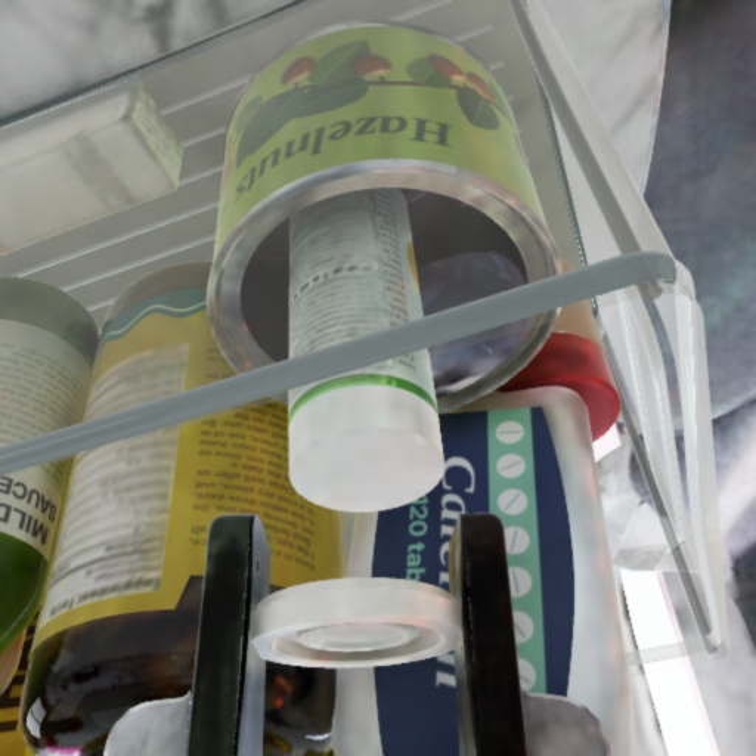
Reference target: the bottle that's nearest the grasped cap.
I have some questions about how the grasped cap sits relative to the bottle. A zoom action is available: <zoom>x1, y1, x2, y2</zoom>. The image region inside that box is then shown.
<zoom>200, 310, 590, 700</zoom>
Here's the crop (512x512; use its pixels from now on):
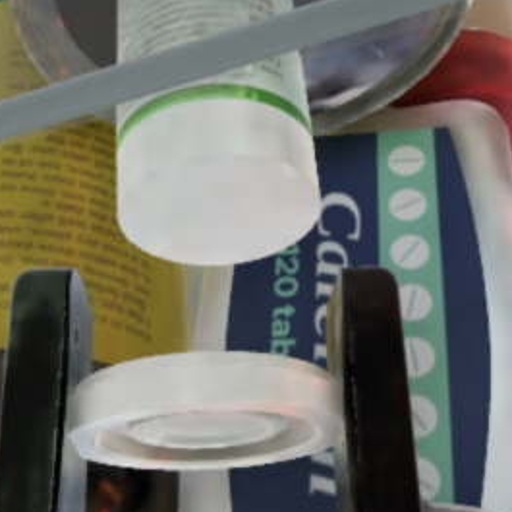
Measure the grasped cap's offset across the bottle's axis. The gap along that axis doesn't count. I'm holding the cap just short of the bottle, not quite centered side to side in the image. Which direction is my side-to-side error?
Leftward.
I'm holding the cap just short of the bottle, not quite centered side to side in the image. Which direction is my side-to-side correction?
Rightward.
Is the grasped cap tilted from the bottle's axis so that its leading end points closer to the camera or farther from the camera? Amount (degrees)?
8.2 deg closer
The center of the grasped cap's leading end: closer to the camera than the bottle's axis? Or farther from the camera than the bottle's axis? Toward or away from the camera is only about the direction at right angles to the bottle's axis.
closer
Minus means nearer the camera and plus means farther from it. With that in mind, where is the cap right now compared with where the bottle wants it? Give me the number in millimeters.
-5 mm
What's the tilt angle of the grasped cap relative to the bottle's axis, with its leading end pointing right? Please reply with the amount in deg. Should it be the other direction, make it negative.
1.2
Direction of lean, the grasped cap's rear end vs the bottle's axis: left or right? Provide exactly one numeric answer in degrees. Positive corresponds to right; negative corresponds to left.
-1.2
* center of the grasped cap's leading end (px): [205, 390]
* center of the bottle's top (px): [219, 214]
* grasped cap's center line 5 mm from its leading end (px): [206, 433]
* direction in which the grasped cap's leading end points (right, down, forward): [-0.04, -0.85, 0.52]
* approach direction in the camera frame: [-0.06, -0.77, 0.64]
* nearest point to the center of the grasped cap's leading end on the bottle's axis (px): [232, 406]
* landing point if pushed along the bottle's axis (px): [196, 195]
